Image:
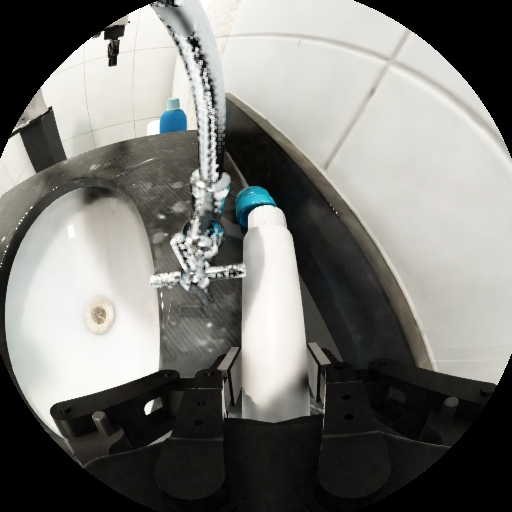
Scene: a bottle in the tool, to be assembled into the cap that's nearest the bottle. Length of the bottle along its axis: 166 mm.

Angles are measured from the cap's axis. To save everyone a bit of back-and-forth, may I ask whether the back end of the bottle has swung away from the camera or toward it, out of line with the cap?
Toward
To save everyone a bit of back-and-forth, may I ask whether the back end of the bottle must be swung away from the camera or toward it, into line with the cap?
Away
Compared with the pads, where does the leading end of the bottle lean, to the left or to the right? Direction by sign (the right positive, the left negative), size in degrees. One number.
0
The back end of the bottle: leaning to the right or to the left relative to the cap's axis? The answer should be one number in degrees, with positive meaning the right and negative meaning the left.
-11
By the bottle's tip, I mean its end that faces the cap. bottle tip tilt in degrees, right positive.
11
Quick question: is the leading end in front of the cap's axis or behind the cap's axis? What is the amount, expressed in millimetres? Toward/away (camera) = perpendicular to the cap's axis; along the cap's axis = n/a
3 mm in front
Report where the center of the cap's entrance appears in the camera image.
[258, 216]
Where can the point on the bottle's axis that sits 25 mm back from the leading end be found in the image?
[268, 240]
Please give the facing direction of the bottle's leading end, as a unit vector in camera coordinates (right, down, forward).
[-0.02, -0.84, 0.55]
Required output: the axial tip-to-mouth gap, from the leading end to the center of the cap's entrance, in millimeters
7
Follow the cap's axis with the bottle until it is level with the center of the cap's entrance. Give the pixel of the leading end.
[264, 212]
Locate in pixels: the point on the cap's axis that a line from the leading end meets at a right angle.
[260, 222]
